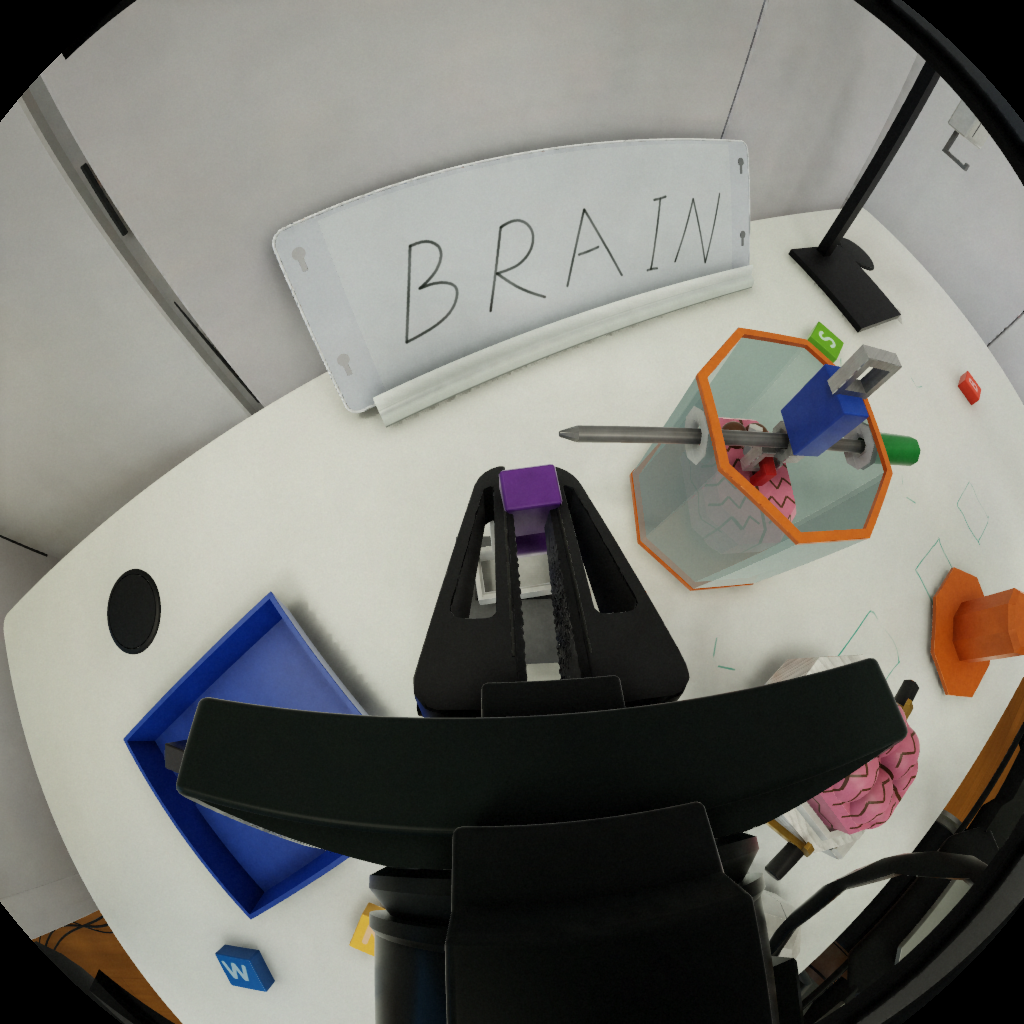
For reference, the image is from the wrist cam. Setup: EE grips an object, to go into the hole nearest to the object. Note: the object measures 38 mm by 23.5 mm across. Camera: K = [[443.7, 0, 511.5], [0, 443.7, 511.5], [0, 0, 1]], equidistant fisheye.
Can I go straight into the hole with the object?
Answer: No. Roll the object 7° clockwise, as seen from its tail end. Shift the object 2.2 mm toward the top of the picture. Then guide it straight in.
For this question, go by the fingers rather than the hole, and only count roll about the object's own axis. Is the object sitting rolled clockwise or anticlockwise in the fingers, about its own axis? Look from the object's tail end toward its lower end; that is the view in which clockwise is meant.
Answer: anticlockwise
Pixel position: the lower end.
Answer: [517, 575]
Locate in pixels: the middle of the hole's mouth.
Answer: [516, 573]
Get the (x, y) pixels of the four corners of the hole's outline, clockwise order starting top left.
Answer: [474, 547], [557, 546], [559, 598], [475, 600]
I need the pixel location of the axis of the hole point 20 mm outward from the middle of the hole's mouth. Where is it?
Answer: [518, 564]
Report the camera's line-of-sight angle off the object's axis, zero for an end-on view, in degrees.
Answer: 12°
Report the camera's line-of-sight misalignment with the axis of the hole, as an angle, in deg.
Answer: 11°
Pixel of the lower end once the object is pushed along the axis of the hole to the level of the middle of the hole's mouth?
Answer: [516, 577]
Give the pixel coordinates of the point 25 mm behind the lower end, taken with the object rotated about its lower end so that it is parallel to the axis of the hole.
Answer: [519, 564]
